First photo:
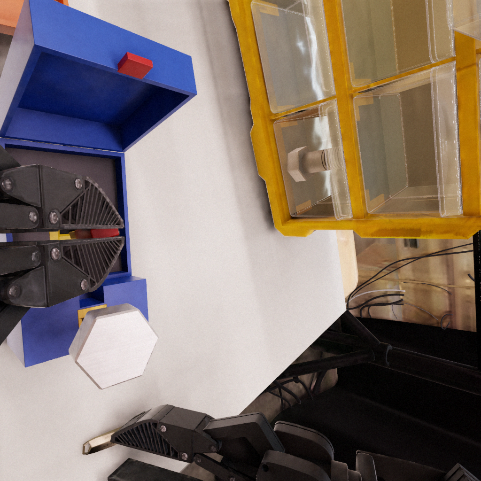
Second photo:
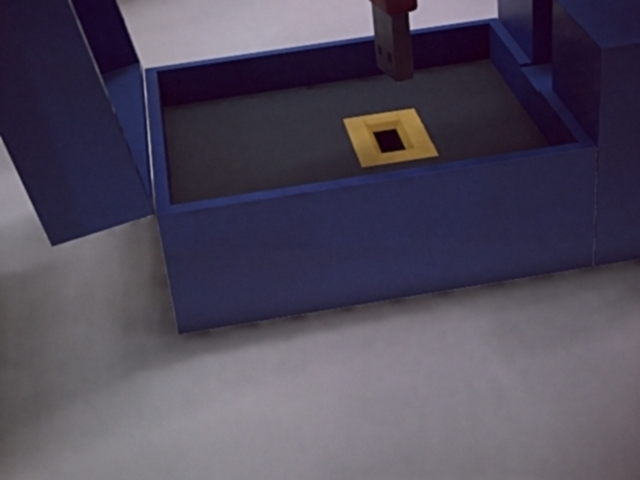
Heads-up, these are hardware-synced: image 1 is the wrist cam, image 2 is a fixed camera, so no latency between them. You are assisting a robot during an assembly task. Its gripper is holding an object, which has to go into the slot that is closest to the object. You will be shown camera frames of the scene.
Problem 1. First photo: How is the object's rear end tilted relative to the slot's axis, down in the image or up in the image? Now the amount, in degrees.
1° up

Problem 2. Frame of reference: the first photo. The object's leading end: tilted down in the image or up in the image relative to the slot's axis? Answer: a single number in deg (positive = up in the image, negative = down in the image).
-1

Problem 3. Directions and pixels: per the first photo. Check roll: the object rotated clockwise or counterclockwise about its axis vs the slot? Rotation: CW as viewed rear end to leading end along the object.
Counterclockwise

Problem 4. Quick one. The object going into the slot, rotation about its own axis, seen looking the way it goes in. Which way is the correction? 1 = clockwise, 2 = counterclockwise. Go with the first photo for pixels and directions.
1

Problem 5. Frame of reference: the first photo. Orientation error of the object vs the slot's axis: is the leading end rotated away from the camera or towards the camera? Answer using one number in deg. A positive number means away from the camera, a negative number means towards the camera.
-1

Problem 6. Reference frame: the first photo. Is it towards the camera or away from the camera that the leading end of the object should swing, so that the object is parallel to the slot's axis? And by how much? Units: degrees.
1° away

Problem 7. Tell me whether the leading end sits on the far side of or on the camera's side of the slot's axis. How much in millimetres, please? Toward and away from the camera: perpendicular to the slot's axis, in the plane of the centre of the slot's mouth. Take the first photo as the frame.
0 mm

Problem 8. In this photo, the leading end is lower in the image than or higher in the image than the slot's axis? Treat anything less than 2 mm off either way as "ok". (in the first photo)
Lower

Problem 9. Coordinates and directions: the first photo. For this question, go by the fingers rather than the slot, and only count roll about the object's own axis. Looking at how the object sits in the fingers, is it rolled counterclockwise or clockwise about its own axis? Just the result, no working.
Counterclockwise
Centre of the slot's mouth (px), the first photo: [70, 229]
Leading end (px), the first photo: [78, 233]
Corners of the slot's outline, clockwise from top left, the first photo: [58, 224], [81, 223], [81, 234], [59, 235]
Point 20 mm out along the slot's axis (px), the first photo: [80, 229]
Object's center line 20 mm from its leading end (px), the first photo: [90, 232]
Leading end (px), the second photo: [395, 72]
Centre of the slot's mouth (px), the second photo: [389, 136]
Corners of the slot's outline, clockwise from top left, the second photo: [367, 125], [398, 120], [411, 147], [379, 152]
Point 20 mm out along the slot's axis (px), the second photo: [383, 57]
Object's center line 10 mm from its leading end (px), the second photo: [391, 31]
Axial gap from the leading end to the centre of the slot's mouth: 16 mm
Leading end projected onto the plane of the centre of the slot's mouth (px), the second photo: [399, 134]
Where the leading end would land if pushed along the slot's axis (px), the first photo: [70, 233]

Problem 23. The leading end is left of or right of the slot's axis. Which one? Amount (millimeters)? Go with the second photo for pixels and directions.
2 mm right

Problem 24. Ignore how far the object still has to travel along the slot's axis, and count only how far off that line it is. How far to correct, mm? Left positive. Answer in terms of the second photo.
2 mm

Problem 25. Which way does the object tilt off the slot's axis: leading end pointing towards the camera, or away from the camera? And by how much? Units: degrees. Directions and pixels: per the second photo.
1° towards
